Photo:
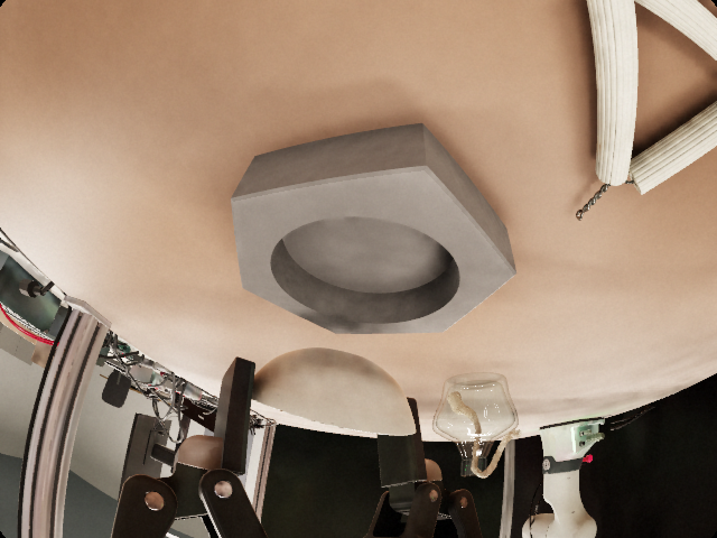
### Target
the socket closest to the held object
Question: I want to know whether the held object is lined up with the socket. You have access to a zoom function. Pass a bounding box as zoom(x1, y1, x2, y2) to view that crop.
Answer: zoom(210, 120, 520, 430)
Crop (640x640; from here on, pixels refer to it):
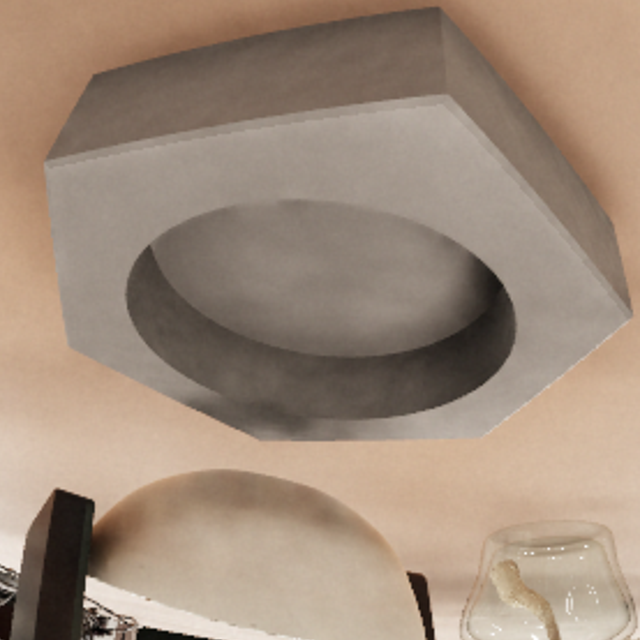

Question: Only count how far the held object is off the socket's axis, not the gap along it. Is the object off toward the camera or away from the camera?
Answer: away from the camera

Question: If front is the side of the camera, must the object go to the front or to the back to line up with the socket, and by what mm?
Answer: To the front, 27.6 mm.

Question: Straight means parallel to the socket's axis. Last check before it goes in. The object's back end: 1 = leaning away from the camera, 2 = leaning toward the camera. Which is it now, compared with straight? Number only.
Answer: 1

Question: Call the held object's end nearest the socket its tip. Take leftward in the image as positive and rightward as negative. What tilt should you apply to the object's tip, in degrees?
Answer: 5.0°

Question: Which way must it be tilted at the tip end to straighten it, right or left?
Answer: left

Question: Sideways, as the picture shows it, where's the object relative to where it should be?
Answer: Too far left

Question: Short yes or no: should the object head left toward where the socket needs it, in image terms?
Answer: No

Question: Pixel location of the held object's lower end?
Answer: (273, 481)

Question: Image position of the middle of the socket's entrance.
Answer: (317, 337)

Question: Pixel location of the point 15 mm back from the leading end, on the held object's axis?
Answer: (255, 558)

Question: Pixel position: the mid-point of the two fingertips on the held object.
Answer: (237, 534)

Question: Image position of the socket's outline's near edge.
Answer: (340, 202)

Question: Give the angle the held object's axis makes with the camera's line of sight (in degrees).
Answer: 83.3

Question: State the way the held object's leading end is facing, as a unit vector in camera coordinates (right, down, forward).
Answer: [0.21, -0.90, 0.39]

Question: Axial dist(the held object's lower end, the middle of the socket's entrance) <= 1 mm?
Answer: No

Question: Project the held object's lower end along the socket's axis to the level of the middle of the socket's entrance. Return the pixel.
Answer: (284, 405)

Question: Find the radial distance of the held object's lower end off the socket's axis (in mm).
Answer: 27.9
